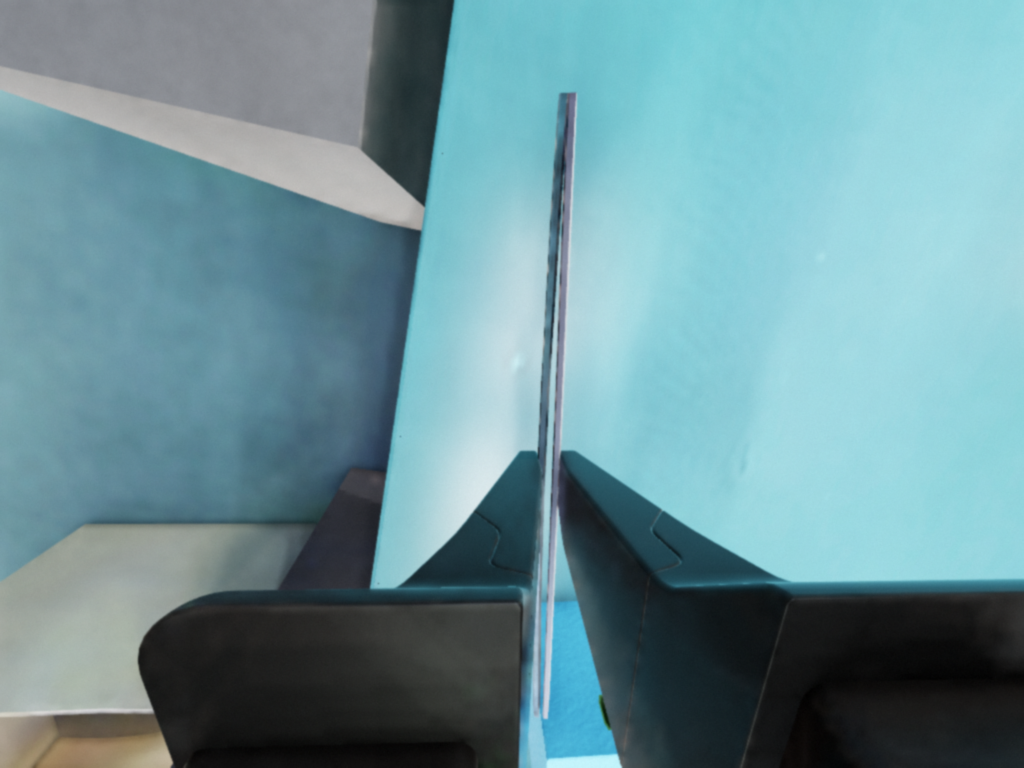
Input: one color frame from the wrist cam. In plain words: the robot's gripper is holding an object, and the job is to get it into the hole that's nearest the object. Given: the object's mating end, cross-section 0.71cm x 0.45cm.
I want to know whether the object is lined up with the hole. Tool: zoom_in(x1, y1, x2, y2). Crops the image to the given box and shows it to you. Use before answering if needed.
zoom_in(360, 458, 670, 768)
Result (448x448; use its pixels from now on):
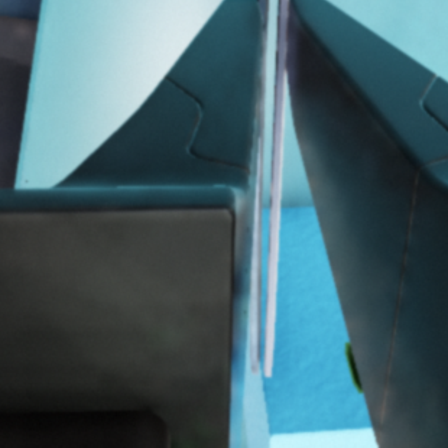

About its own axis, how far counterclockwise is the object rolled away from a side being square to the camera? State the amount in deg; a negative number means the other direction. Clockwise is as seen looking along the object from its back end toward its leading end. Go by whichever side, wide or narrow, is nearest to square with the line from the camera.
-3

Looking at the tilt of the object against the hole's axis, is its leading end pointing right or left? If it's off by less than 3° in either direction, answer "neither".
neither

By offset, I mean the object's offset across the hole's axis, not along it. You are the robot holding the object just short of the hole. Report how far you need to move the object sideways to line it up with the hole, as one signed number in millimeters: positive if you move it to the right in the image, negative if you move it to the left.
+21.1 mm

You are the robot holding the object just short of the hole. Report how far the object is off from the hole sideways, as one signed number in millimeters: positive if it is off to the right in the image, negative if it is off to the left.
-21.1 mm

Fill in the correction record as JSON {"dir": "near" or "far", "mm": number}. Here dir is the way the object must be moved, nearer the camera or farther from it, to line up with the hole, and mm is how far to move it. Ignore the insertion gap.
{"dir": "far", "mm": 8.8}

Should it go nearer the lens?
No

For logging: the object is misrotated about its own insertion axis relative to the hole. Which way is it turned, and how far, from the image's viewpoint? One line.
clockwise 13 degrees

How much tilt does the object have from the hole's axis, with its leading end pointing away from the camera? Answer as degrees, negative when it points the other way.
4

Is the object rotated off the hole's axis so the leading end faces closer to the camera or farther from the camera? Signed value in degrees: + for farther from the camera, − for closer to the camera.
4

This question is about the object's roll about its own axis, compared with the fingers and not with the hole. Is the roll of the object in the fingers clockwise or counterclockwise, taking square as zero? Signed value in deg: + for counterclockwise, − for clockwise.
-11

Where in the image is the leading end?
x=261, y=362

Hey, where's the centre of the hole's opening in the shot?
x=367, y=366

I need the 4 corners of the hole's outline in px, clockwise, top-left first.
x=345, y=345, x=377, y=343, x=391, y=388, x=357, y=390

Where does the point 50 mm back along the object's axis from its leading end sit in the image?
x=270, y=158

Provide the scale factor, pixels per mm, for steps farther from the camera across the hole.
4.5

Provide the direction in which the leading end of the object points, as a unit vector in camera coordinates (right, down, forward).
[-0.01, 0.94, 0.33]

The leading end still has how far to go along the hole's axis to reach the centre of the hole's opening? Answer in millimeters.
6.2 mm

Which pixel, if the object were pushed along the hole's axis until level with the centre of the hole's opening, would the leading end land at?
x=260, y=386
